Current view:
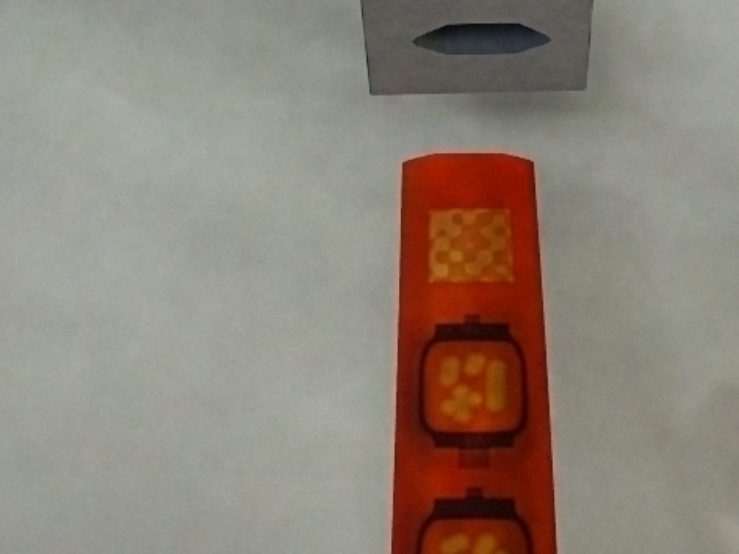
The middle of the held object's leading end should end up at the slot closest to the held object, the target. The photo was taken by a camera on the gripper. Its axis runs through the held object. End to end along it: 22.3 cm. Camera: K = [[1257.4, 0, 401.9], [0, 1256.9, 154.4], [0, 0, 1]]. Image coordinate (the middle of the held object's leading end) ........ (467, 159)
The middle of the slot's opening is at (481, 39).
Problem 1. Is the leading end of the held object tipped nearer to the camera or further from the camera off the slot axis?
nearer
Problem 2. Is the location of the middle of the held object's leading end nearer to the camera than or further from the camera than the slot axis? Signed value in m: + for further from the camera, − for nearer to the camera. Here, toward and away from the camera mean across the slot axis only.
0.0080
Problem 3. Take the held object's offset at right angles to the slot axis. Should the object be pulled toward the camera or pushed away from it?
pulled
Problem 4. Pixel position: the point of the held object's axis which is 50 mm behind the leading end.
(472, 434)
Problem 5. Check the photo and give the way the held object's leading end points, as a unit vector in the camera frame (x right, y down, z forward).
[0.02, -0.79, 0.61]
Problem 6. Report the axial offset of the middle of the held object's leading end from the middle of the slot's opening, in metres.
0.0210 m
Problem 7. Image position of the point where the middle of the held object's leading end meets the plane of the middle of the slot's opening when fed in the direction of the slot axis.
(466, 72)
